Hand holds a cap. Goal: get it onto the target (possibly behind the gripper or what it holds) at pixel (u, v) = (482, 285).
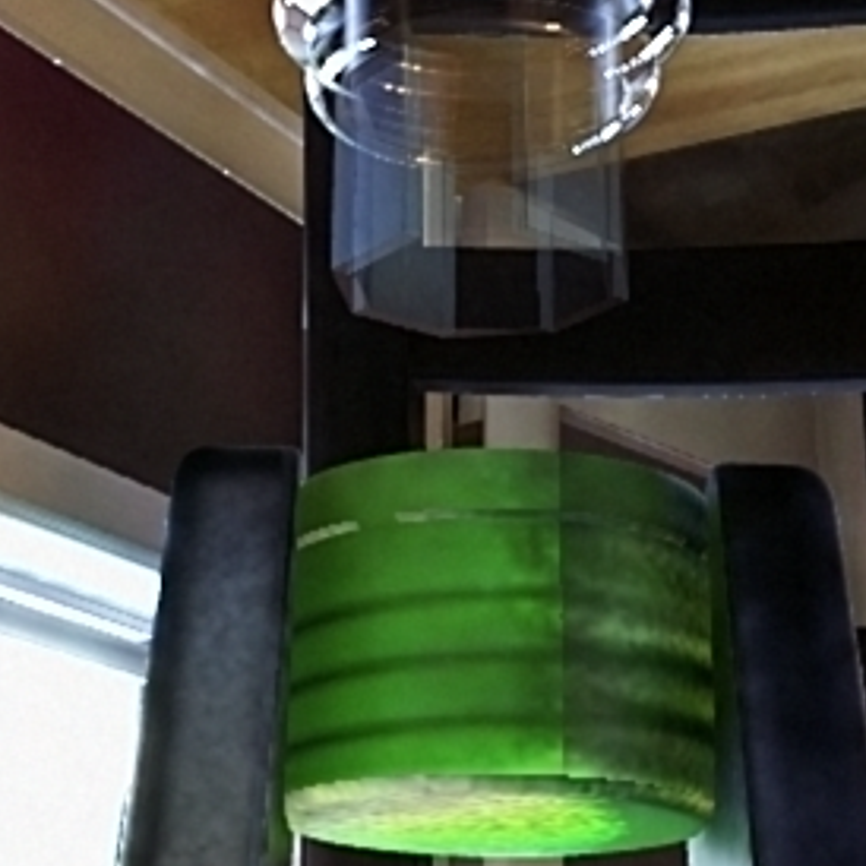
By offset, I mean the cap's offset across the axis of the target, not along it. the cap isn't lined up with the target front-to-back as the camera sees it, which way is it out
forward, toward the camera
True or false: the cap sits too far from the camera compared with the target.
False
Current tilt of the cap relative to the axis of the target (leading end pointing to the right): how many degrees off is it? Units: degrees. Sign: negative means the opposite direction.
0
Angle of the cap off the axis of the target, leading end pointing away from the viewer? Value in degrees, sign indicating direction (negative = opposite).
1
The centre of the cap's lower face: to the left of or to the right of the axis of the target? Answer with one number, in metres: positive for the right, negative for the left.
0.001
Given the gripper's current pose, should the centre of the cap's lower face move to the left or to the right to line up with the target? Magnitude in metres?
Left, 0.001 m
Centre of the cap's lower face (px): [492, 515]
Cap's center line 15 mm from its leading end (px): [494, 777]
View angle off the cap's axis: 74°
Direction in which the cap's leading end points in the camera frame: [0.02, -0.90, 0.43]
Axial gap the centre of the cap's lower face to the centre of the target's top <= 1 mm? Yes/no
No
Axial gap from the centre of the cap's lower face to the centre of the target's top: 0.019 m
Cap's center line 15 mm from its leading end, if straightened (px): [494, 778]
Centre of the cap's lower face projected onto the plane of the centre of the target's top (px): [491, 218]
